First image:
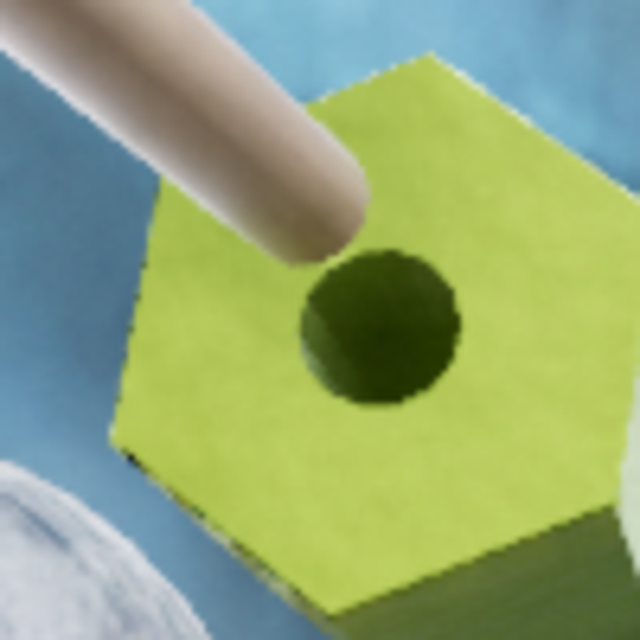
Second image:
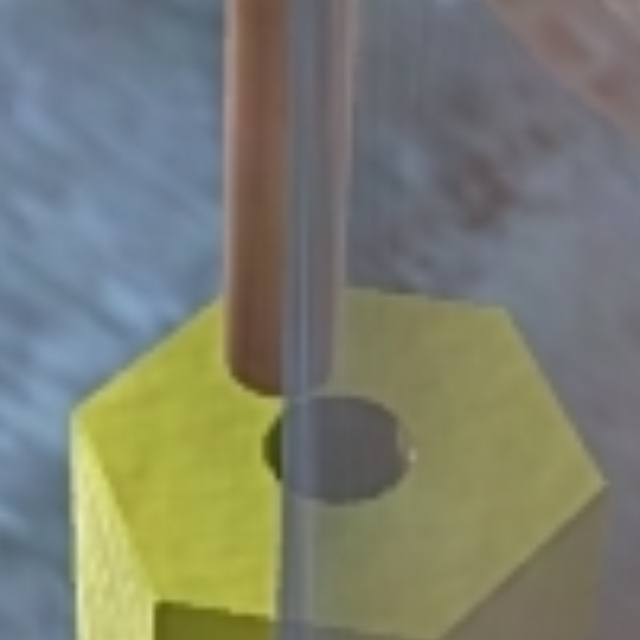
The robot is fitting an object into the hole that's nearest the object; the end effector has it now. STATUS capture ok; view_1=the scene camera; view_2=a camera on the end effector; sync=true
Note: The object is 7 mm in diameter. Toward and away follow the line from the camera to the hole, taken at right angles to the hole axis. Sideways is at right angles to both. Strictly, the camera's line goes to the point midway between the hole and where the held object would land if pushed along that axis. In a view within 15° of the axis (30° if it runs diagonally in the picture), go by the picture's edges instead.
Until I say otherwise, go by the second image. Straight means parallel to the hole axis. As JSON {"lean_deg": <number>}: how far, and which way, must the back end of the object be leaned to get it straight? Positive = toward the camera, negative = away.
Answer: {"lean_deg": -10}
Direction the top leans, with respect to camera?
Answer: Toward the camera.
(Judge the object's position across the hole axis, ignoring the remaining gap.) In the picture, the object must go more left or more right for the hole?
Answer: More right
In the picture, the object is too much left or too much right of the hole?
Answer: Too much left
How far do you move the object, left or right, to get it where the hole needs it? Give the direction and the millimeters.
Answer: 4 mm right
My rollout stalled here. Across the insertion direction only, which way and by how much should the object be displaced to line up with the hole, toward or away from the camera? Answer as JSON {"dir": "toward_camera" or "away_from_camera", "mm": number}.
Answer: {"dir": "away_from_camera", "mm": 2}
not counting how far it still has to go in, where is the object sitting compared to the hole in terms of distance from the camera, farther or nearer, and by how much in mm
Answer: nearer, 2 mm
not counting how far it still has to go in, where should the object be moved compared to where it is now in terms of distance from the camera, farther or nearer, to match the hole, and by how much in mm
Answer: farther, 2 mm
